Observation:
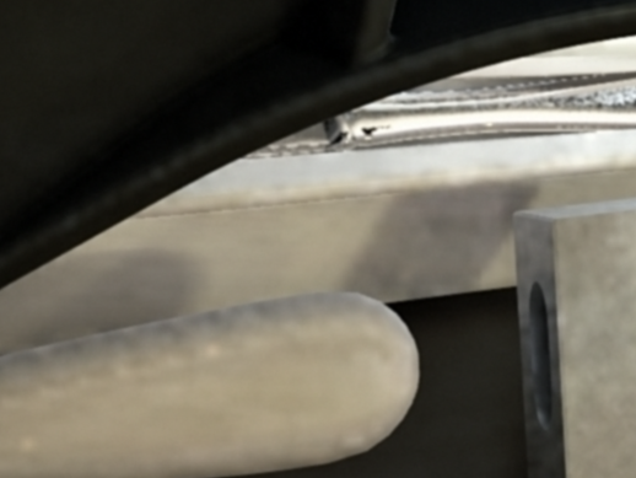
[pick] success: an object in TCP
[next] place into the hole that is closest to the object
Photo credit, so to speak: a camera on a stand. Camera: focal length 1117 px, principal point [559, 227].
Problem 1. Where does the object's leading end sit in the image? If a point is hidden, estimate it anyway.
[417, 363]
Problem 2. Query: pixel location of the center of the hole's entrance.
[540, 356]
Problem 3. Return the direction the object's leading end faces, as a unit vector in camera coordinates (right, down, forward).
[0.88, -0.09, 0.48]
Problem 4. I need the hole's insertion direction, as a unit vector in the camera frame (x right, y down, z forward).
[0.89, -0.11, 0.45]
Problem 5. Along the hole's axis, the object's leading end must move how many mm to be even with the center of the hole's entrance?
22.0 mm
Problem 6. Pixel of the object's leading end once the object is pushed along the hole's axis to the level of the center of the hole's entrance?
[570, 337]
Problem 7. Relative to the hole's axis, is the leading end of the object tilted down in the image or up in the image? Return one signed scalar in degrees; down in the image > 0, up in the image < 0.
1
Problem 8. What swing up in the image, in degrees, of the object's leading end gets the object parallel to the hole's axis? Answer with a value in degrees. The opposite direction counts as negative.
1
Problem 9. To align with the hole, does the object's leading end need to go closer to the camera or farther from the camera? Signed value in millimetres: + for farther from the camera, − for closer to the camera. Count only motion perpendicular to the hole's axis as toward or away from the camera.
10.7
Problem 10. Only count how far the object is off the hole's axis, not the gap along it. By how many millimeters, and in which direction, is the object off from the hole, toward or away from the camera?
10.7 mm toward the camera
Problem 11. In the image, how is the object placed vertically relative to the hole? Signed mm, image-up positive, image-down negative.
+1.9 mm
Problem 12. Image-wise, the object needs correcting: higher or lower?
Lower
